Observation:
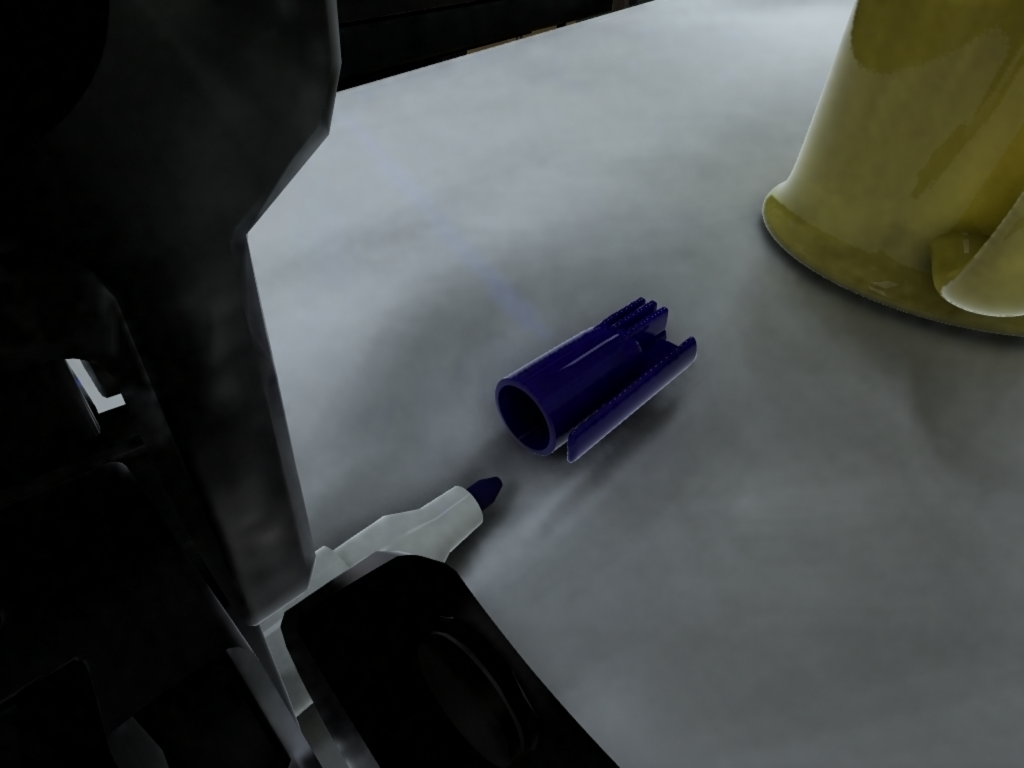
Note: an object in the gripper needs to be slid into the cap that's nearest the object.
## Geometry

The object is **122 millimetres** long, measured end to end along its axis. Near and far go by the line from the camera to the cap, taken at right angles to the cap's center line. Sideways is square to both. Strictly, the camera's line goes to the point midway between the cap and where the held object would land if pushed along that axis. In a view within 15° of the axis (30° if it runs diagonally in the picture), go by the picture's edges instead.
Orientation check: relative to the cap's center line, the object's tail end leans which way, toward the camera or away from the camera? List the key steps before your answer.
If it were straight, the object would be seen about 67° from end-on
It's seen about 61° from end-on
Its tail end leans 67 - 61 = 6° toward the camera, so its leading end points away from the camera
Answer: toward

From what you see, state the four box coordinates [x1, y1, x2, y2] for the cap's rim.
[498, 385, 549, 450]

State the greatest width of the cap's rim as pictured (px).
74

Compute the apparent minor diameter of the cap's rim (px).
36

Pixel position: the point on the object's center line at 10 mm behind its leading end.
(455, 514)

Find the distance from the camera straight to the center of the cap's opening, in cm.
9.1 cm

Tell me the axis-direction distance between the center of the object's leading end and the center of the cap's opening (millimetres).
9.9

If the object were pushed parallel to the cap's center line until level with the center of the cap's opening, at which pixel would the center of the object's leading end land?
(541, 449)

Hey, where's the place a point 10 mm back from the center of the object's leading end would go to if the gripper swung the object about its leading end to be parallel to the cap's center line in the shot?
(453, 514)
